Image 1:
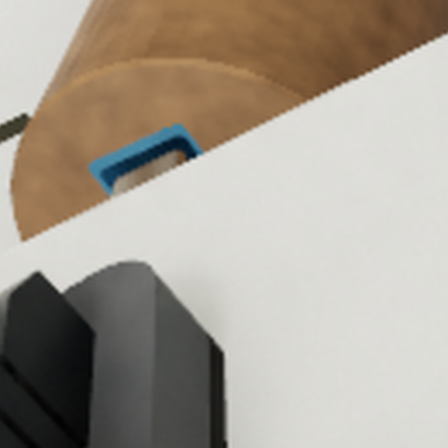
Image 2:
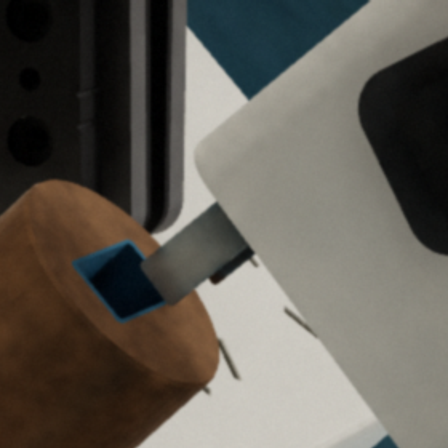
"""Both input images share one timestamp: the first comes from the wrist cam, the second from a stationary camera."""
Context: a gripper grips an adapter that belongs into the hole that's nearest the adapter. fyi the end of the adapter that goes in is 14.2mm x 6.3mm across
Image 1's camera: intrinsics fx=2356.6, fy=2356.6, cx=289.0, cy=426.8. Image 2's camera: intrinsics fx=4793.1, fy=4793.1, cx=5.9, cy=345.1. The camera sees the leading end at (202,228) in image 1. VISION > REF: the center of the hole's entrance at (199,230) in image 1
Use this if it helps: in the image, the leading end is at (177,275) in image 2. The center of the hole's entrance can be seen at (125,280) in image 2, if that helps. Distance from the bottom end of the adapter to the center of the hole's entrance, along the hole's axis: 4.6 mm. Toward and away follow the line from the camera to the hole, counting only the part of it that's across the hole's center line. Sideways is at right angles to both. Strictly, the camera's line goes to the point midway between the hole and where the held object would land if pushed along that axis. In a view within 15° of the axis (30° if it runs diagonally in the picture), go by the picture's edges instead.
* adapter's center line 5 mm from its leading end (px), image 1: (191,270)
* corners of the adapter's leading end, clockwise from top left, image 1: (112,178), (180,144), (289,277), (223,308)
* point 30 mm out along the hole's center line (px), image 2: (302,117)
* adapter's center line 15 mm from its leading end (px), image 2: (268,202)
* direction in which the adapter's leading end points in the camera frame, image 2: [-0.68, 0.56, 0.47]
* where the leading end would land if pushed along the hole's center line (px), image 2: (151,299)
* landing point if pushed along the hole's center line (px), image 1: (216,192)
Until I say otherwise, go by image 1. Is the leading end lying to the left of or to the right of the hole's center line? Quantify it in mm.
0.1 mm right
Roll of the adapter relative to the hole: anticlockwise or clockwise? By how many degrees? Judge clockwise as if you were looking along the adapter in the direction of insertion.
0°
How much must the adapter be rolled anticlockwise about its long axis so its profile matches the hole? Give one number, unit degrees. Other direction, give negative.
0
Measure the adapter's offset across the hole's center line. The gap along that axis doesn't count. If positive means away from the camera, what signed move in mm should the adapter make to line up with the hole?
+4.1 mm
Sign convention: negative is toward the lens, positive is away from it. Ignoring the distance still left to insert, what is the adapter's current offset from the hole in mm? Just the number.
-4.1
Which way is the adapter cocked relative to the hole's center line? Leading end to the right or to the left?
left
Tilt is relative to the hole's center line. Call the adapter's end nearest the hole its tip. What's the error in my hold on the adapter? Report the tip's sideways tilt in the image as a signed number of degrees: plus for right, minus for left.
-4°
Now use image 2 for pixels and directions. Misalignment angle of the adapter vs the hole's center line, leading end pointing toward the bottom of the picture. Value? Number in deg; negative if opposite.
-3
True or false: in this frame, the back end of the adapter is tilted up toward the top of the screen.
False
